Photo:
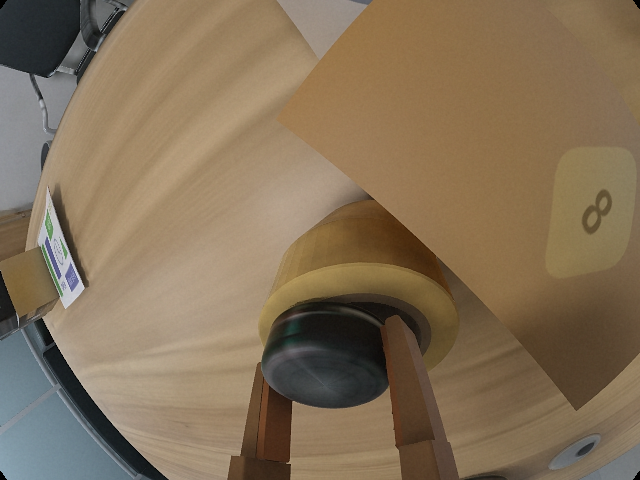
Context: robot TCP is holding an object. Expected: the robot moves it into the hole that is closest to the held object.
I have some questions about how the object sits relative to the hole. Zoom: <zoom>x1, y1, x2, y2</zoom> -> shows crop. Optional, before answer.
<zoom>200, 150, 530, 480</zoom>
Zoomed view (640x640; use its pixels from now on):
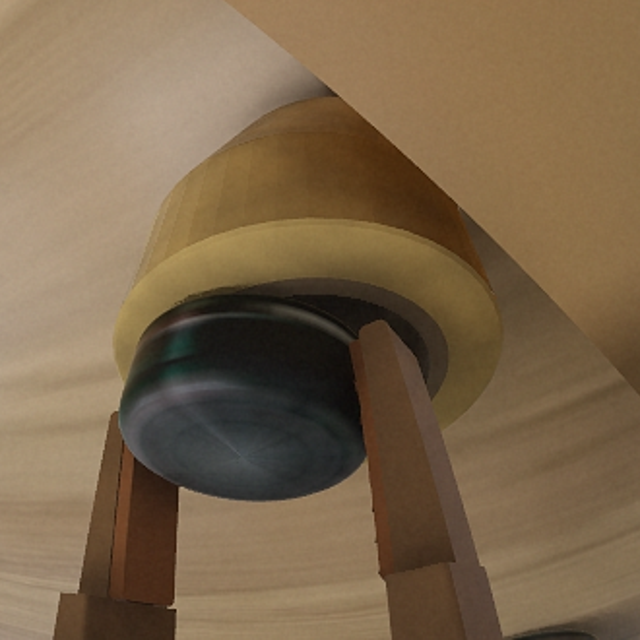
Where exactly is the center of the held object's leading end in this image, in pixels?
(252, 376)
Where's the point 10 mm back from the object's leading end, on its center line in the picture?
(247, 423)
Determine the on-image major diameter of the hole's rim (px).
242
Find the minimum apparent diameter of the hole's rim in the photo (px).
147
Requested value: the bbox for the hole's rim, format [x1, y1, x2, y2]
[188, 294, 429, 442]
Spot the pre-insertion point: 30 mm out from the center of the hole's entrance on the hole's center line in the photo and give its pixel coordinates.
(308, 536)
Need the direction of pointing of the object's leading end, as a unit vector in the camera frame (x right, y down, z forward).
[0.11, -0.50, 0.86]
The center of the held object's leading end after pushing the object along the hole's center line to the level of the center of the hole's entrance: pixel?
(252, 368)
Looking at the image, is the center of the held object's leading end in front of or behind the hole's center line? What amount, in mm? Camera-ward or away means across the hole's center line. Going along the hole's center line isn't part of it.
3.3 mm in front
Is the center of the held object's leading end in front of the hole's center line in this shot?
Yes
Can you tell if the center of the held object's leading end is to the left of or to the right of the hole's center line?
Left
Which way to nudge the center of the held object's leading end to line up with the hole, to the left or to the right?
Right
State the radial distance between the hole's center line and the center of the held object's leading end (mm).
10.6
